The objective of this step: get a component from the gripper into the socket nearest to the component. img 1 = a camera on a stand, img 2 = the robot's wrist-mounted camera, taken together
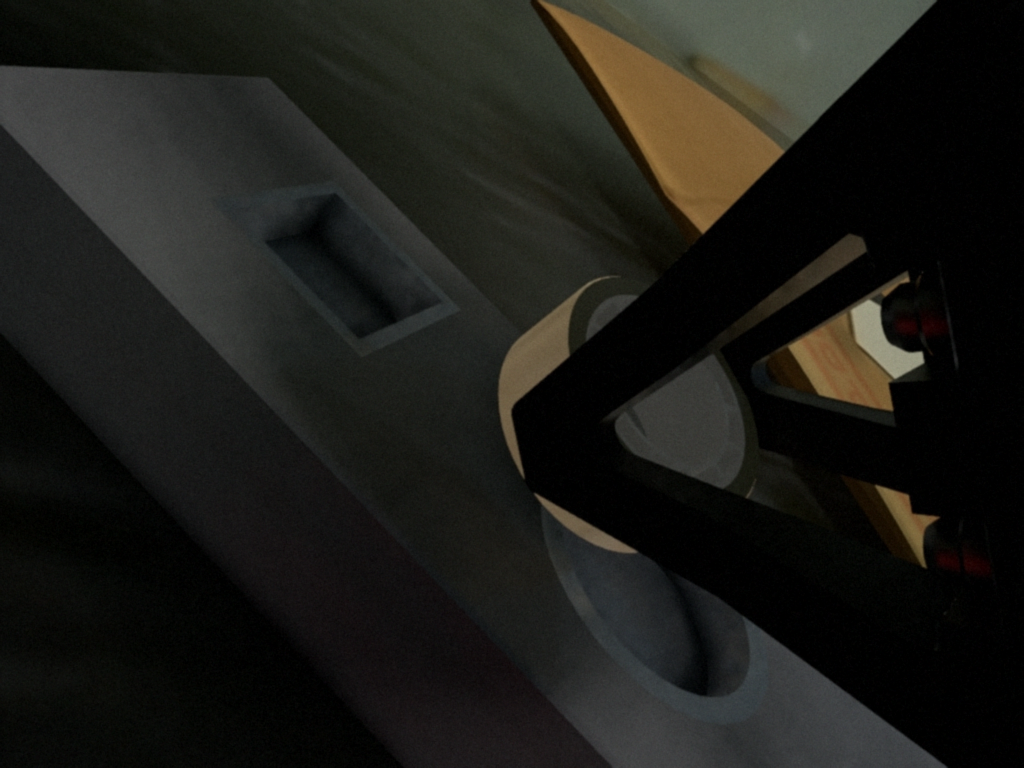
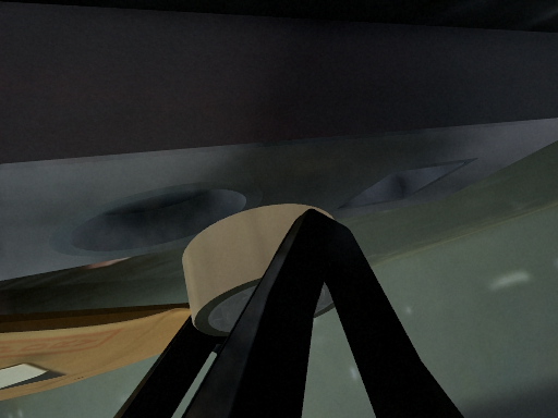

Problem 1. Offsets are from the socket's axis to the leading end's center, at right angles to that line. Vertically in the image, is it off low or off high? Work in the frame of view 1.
High
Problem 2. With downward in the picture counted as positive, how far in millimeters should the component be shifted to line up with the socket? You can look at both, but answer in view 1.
+25.1 mm
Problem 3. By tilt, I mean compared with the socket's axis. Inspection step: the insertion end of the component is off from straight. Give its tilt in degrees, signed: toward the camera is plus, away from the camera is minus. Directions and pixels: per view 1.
-12°
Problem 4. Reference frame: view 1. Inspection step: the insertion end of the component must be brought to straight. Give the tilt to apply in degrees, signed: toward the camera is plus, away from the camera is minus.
12°
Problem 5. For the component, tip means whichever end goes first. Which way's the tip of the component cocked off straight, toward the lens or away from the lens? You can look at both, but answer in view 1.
Away
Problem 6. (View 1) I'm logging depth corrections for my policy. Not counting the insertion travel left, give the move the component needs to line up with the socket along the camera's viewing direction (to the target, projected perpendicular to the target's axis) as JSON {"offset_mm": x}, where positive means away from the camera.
{"offset_mm": 1.8}
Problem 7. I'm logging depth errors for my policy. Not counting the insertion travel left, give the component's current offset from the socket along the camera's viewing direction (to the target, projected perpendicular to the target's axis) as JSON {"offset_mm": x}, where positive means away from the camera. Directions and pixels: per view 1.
{"offset_mm": -1.8}
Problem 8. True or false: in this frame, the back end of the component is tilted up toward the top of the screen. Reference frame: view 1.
False
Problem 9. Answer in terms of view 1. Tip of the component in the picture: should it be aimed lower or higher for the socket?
lower
